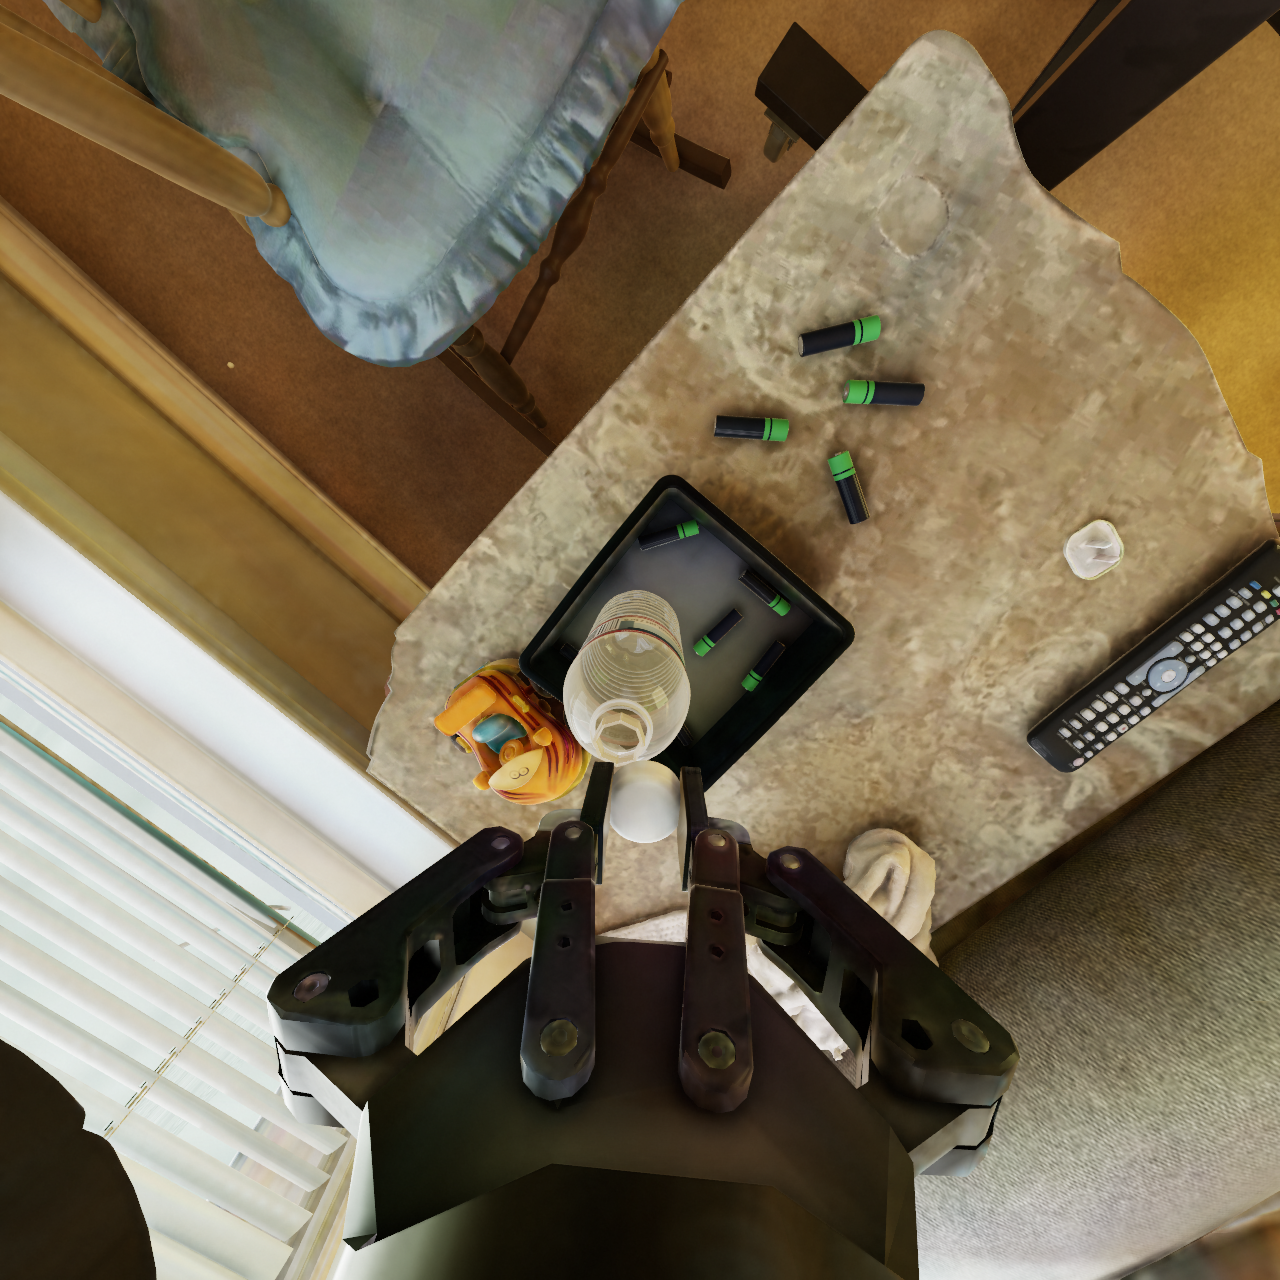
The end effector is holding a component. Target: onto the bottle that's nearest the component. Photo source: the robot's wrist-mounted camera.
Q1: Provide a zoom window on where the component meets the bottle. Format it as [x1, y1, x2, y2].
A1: [580, 680, 740, 840]
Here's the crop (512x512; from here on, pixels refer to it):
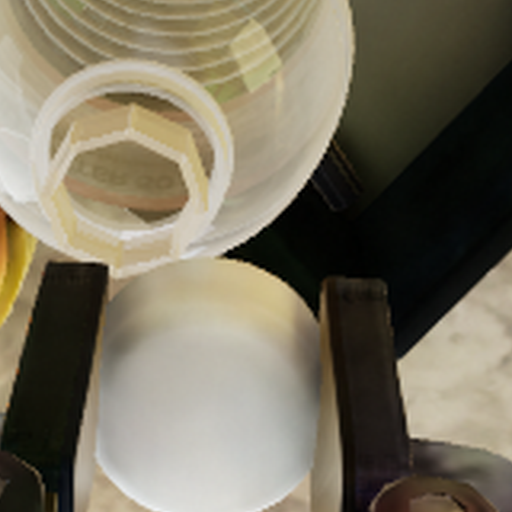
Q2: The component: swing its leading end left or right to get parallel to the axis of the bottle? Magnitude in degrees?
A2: 0 degrees
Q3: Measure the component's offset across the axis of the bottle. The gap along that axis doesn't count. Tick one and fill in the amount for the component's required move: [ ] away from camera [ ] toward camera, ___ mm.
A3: Toward camera, 2.3 mm
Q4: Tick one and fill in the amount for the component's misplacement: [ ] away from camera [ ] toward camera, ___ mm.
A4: Away from camera, 2.3 mm
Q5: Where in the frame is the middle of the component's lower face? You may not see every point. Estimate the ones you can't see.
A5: [207, 365]
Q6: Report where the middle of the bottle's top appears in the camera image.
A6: [123, 204]
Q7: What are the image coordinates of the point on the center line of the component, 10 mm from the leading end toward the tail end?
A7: [205, 416]
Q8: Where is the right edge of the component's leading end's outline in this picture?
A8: [326, 377]
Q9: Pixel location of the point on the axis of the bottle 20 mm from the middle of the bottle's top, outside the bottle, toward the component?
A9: [110, 284]
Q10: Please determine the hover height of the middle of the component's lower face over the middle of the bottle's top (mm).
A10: 30.9
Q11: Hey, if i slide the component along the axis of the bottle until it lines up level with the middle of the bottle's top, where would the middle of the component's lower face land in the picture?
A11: [214, 230]
